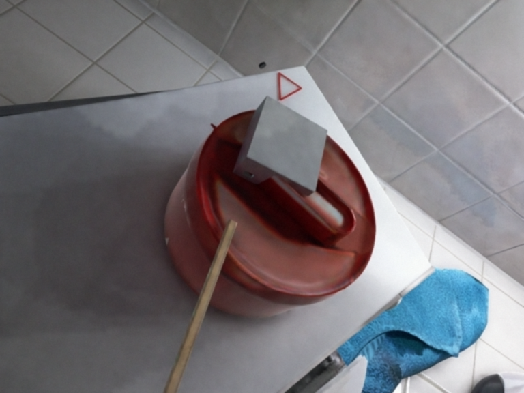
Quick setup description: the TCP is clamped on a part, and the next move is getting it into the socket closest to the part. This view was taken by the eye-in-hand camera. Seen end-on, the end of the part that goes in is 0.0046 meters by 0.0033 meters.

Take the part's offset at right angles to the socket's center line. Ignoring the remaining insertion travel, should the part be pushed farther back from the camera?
Yes.
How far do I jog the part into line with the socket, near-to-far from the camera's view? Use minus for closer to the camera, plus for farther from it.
+2 mm
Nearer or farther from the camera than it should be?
nearer
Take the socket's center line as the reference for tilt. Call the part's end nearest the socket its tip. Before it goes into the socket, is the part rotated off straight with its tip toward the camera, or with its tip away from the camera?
It's rotated with its tip away from the camera.
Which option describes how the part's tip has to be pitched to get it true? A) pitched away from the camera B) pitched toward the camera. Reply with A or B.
B
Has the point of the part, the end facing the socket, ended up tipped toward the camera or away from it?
Away from it
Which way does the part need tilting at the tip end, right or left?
Left
